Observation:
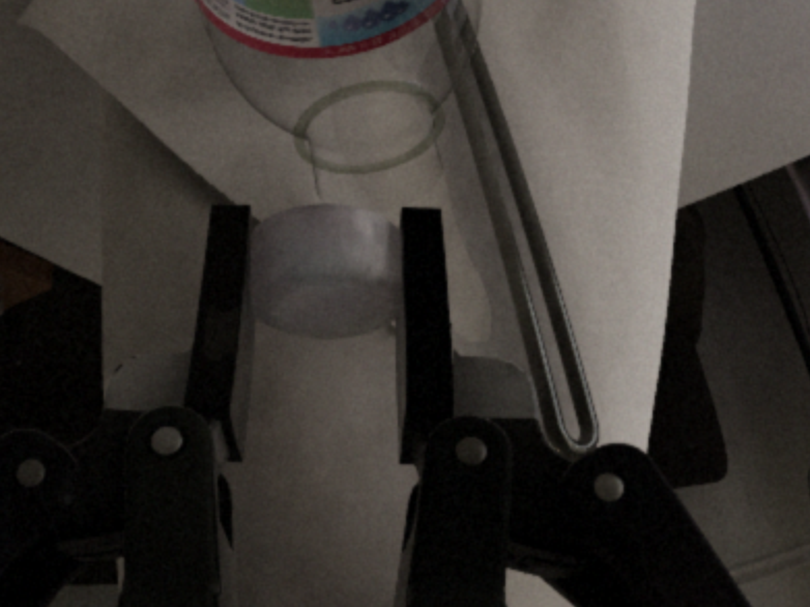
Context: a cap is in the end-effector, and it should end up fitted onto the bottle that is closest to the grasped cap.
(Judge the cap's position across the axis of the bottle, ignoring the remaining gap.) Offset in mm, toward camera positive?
-7 mm
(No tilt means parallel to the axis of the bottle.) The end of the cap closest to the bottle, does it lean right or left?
It leans right.
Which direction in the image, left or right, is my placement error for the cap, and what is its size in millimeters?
Left, 11 mm
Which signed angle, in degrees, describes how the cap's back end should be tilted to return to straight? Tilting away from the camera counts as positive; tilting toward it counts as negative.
+6°
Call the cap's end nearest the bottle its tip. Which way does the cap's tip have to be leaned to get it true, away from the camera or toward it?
Toward
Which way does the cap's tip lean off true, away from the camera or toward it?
Away
